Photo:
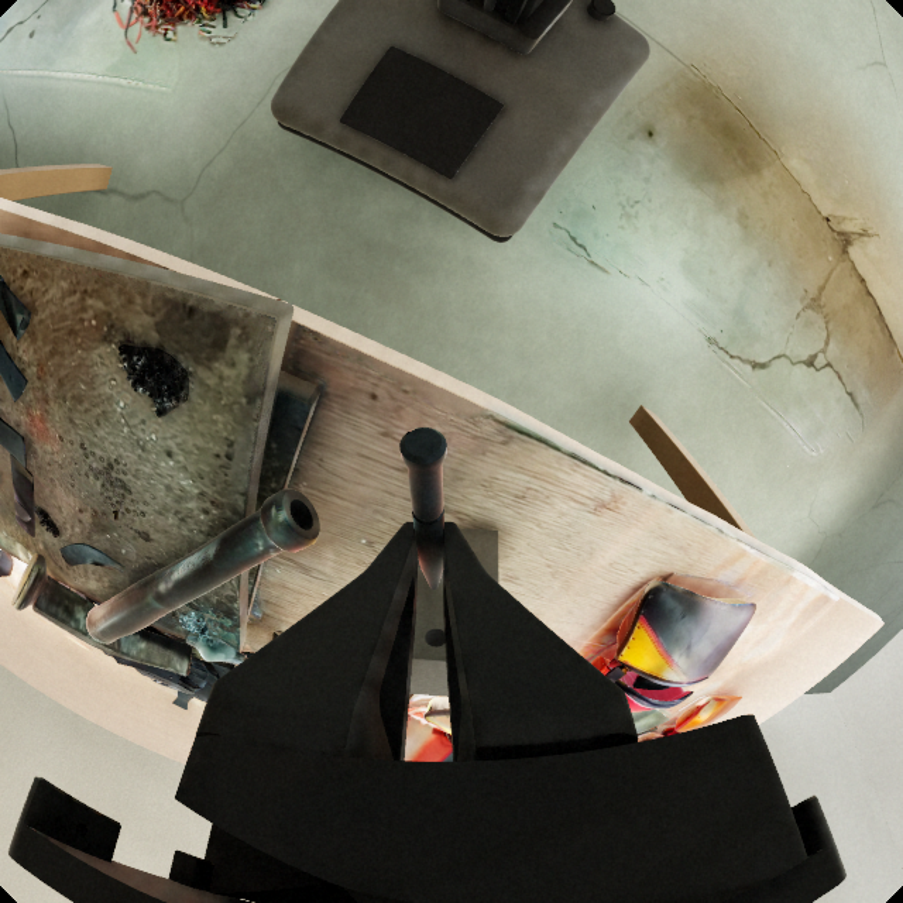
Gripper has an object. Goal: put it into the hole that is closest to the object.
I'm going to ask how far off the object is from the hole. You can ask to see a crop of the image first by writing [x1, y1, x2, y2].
[340, 490, 540, 690]
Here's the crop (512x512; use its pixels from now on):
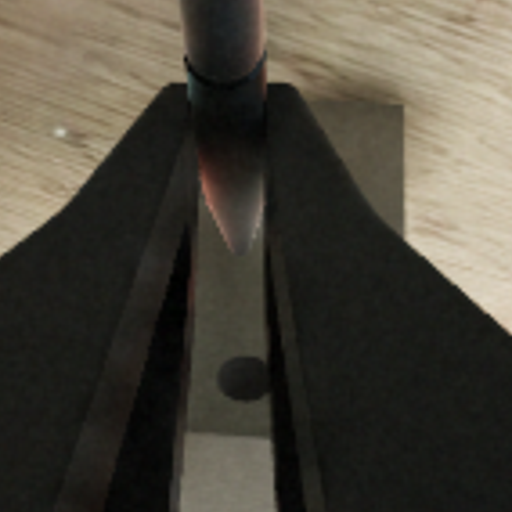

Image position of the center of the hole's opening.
(245, 378)

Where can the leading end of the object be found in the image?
(240, 245)

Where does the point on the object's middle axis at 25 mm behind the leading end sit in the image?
(234, 171)

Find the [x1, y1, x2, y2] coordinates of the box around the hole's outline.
[216, 355, 274, 402]

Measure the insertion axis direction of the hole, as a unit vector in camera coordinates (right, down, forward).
[0.00, 0.85, 0.52]

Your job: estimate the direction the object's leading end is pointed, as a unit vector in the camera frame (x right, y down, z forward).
[-0.01, 0.61, 0.79]

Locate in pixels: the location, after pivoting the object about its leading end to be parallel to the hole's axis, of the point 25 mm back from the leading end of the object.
(235, 110)

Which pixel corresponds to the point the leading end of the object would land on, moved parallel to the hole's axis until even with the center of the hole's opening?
(245, 378)

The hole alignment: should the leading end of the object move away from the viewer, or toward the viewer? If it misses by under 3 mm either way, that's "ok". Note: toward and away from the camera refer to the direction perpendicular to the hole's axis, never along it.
ok

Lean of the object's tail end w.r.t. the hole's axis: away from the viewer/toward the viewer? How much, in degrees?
21 deg toward

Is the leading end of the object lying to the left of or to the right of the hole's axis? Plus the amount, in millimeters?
0 mm

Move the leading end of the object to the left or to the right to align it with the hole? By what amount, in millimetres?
0 mm

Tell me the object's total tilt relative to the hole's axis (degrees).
21
